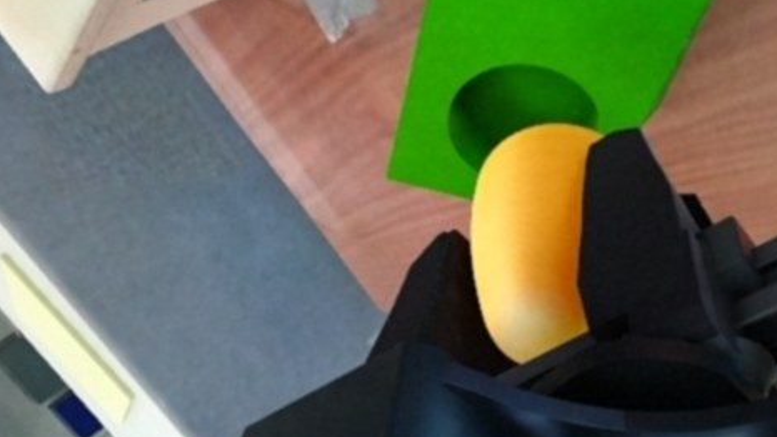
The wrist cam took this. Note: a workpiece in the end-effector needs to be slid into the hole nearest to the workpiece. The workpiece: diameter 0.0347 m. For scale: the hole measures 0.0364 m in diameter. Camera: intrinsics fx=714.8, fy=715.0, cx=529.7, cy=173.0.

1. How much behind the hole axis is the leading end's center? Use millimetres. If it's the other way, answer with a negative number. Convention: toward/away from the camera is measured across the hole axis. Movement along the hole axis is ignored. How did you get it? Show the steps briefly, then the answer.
Leading end at (561, 198), hole at (523, 128)
Gap along the axis ≈ 27.6 mm
Pushed straight in, it lands at (562, 117)
Its miss has a component of 13.5 px toward the viewer
Scale that way ≈ 3.37 px/mm
Offset = 13.5 / 3.37 = 4.0 mm
Final answer: -4.0

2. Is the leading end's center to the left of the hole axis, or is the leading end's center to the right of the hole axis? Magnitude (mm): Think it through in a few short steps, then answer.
Leading end at (561, 198), hole at (523, 128)
Gap along the axis ≈ 27.6 mm
Pushed straight in, it lands at (562, 117)
Its miss has a component of 38.2 px to the right
Scale that way ≈ 4.24 px/mm
Offset = 38.2 / 4.24 = 9.0 mm
Final answer: right, 9.0 mm

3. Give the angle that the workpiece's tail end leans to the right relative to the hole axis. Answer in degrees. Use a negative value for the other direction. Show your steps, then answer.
Leading end at (561, 198)
30 mm back along its center line: (546, 289)
If it were straight, that would be at (559, 317)
The difference has a component of 15.0 px to the left
At about 5.85 px/mm, that's 15.0 / 5.85 = 2.6 mm
Its tail end leans asin(2.6 / 30) = 5° that way, so its leading end points to the right
Final answer: -5

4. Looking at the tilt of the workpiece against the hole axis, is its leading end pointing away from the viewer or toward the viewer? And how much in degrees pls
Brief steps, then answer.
If it were straight, the workpiece would be seen about 44° from end-on
It's seen about 31° from end-on
Its tail end leans 44 - 31 = 13° toward the viewer, so its leading end points away from the viewer
Final answer: away, 13°

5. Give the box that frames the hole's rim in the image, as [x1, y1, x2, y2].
[447, 64, 600, 184]

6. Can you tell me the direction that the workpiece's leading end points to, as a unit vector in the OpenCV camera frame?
[0.12, -0.48, 0.87]

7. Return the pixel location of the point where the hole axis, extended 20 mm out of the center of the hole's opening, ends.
(519, 185)

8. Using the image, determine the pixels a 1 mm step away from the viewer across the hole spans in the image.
3.3

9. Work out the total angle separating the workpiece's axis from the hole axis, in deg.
13°

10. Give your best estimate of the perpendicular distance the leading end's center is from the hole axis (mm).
9.9 mm
